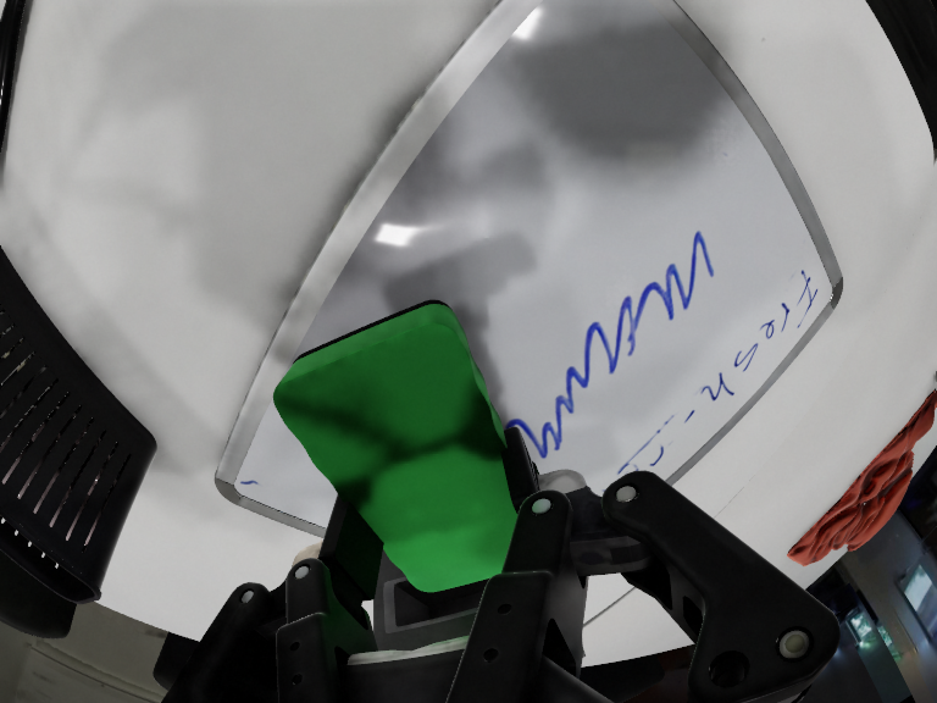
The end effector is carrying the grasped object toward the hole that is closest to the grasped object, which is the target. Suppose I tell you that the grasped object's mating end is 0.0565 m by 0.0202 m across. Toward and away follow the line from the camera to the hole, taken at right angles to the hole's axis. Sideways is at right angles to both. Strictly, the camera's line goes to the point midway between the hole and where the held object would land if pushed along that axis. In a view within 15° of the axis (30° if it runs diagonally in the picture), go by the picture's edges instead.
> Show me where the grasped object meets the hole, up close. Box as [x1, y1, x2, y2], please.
[240, 250, 690, 700]
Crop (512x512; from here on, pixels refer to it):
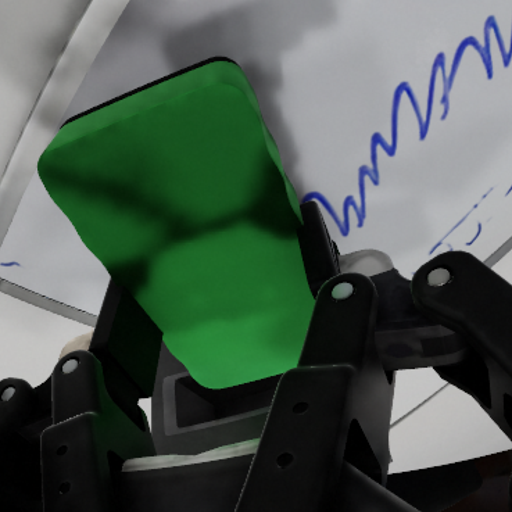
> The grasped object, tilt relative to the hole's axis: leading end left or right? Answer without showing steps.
Left
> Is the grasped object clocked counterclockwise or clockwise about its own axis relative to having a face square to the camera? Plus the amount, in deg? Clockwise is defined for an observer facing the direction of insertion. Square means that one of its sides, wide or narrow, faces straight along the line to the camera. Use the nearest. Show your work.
Across its leading end, its midline runs from (214, 370) to (343, 332)
Square to the camera, that would run from (218, 388) to (334, 316)
So it's rolled about 20° clockwise
Answer: Clockwise, 20°
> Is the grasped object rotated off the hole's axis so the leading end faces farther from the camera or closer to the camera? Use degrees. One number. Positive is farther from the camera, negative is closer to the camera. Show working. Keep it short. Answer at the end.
Leading end at (277, 353)
50 mm back along its center line: (219, 262)
If it were straight, that would be at (209, 282)
The difference has a component of 9.4 px farther from the camera
At about 2.45 px/mm, that's 9.4 / 2.45 = 3.8 mm
Its rear end leans asin(3.8 / 50) = 4° that way, so its leading end points closer to the camera
Answer: -4
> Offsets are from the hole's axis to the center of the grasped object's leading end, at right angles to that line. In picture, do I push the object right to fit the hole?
No
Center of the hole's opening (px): (241, 386)
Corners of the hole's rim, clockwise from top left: (174, 379), (308, 337), (321, 389), (176, 428)
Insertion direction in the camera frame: [0.41, 0.75, 0.52]
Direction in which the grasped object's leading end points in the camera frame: [0.36, 0.84, 0.41]
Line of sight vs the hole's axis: 34°
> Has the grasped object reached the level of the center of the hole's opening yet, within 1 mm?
No
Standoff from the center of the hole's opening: 9.9 mm
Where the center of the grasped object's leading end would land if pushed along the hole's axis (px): (287, 363)
